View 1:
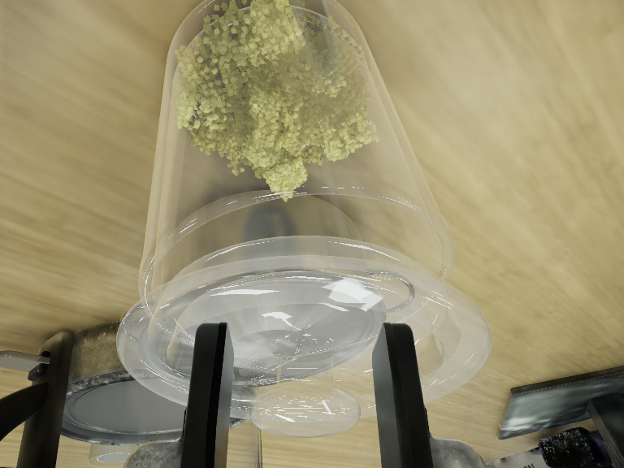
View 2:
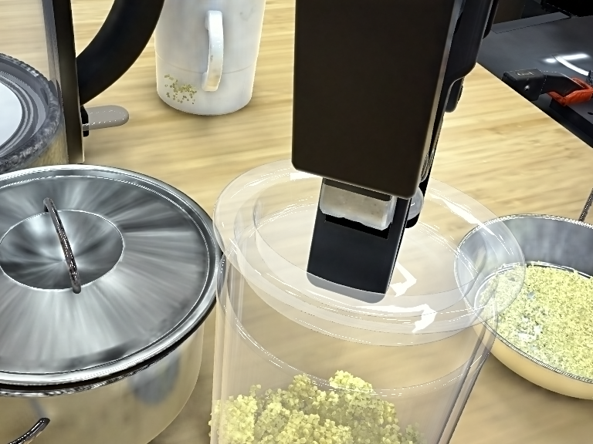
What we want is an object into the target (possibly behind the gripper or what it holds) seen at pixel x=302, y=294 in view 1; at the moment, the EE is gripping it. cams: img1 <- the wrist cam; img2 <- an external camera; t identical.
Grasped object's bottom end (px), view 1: (305, 315)
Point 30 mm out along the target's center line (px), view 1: (317, 401)
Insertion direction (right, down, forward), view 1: [-0.14, -0.79, 0.60]
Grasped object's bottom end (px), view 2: (360, 268)
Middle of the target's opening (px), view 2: (358, 284)
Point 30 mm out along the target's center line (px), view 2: (376, 206)
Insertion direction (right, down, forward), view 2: [-0.12, 0.79, 0.60]
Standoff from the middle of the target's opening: 6 mm
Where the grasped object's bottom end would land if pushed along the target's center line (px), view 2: (357, 284)
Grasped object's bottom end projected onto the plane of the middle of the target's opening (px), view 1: (302, 294)
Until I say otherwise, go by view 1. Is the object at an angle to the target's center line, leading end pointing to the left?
No
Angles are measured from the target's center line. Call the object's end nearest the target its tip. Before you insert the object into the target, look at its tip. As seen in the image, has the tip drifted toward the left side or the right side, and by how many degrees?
The right side, 7 degrees
